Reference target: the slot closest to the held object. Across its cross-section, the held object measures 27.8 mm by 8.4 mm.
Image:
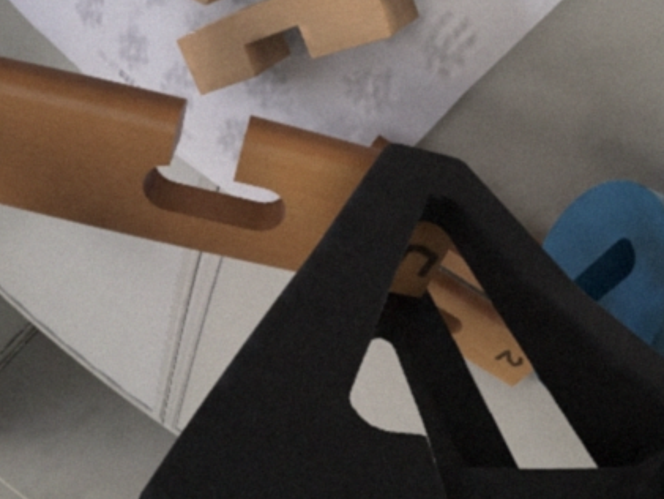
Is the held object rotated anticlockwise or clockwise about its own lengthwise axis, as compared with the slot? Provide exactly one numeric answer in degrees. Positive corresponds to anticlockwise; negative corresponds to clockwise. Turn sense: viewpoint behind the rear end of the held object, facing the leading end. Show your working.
Across its leading end, its midline runs from [415, 289] to [474, 182]
Matched to the slot, that would run from [414, 279] to [476, 191]
So it's rolled about 11° anticlockwise
Answer: 11

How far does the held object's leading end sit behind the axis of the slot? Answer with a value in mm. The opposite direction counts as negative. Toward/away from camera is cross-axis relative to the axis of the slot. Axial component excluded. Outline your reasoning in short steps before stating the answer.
Leading end at [442, 239], slot at [588, 287]
Gap along the axis ≈ 32.8 mm
Pushed straight in, it lands at [576, 282]
Its miss has a component of 13.3 px away from the viewer
Scale that way ≈ 2.8 px/mm
Offset = 13.3 / 2.8 = 4.8 mm
Answer: 4.8

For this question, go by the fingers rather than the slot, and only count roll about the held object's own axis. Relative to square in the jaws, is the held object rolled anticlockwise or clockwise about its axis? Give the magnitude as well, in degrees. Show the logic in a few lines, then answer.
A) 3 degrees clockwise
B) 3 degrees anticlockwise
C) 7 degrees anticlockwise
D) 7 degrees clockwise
Across its leading end, its midline runs from [415, 289] to [474, 182]
Square in the fingers, that would run from [414, 282] to [475, 188]
So it's rolled about 7° anticlockwise
Answer: C

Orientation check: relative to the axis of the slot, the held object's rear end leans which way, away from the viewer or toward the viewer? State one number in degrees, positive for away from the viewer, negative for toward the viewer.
1

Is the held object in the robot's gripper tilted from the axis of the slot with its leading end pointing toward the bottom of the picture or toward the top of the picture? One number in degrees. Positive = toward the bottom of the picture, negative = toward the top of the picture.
-4
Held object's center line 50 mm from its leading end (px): [179, 175]
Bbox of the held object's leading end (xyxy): [414, 177, 475, 296]
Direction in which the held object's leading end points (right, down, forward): [0.89, 0.21, 0.40]
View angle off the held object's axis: 68 degrees
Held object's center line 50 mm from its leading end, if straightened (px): [184, 156]
